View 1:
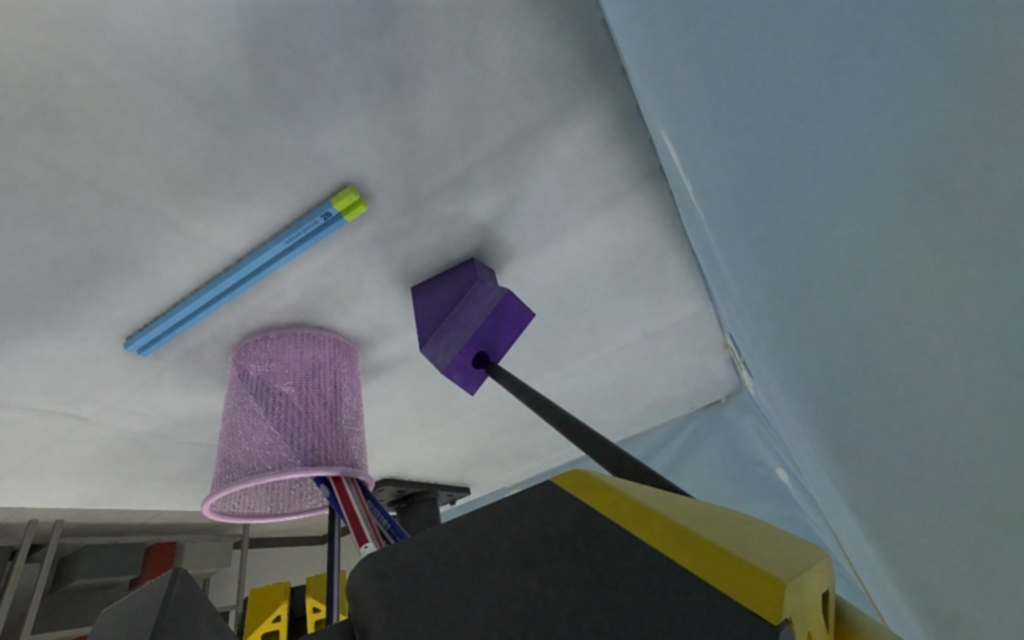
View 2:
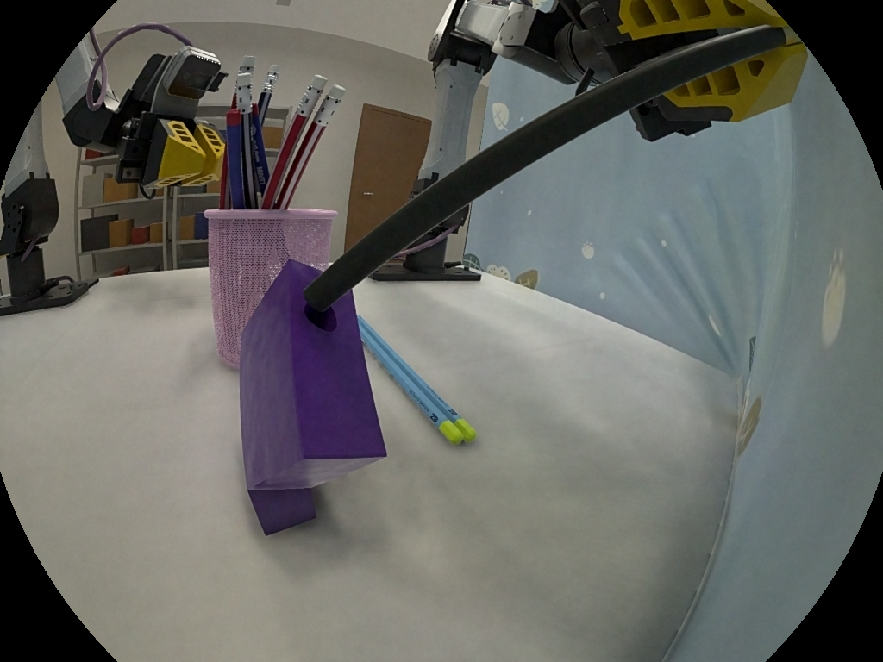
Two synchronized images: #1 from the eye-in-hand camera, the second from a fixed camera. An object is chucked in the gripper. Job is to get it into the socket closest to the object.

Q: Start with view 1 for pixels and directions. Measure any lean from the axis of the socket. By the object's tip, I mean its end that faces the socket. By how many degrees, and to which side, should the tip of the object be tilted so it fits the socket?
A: 6° to the left
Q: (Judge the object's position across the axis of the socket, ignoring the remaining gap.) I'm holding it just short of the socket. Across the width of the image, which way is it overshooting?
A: To the right.
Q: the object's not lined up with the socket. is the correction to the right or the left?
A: to the left
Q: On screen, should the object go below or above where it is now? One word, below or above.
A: above
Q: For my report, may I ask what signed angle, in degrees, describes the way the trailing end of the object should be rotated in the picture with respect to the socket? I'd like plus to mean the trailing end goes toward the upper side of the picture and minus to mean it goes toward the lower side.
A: -6°
